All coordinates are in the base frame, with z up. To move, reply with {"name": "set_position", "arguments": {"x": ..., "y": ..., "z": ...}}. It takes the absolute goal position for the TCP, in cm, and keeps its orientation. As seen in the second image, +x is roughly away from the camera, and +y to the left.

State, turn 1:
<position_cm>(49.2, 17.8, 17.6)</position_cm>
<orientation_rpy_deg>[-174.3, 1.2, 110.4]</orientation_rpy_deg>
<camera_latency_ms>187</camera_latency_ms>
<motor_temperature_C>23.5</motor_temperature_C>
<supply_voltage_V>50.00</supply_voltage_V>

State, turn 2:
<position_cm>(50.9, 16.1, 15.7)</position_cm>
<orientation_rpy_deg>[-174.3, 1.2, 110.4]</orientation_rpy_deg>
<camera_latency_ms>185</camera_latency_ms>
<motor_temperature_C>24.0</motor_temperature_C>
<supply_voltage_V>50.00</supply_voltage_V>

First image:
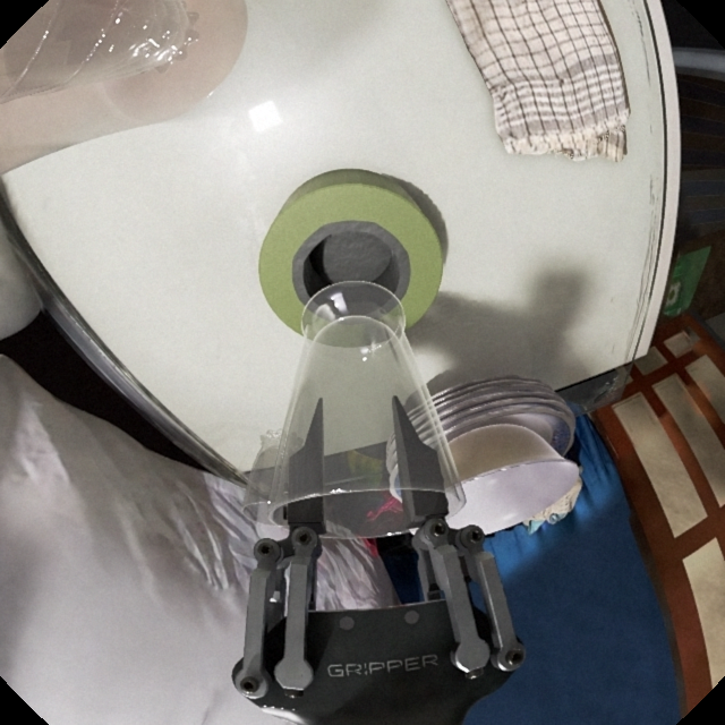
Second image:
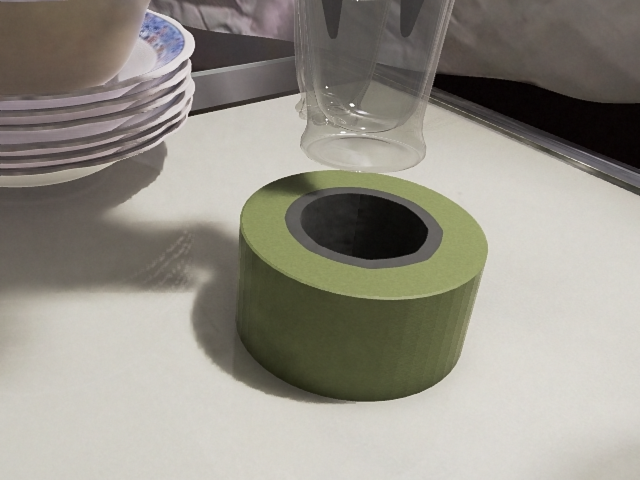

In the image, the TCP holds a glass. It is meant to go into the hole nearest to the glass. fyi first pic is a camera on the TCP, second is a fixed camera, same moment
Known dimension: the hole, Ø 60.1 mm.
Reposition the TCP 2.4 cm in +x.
{"name": "set_position", "arguments": {"x": 53.3, "y": 16.1, "z": 15.7}}
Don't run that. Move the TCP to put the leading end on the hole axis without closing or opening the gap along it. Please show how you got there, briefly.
Now at (50.9, 16.1, 15.7)
Move by (-1.1, -0.4, 0.0)
x: 50.9 - 1.1 = 49.8
y: 16.1 - 0.4 = 15.7
z: 15.7 + 0.0 = 15.7
Final answer: {"name": "set_position", "arguments": {"x": 49.8, "y": 15.7, "z": 15.7}}
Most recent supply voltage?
50.00 V
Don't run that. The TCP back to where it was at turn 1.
{"name": "set_position", "arguments": {"x": 49.2, "y": 17.8, "z": 17.6}}
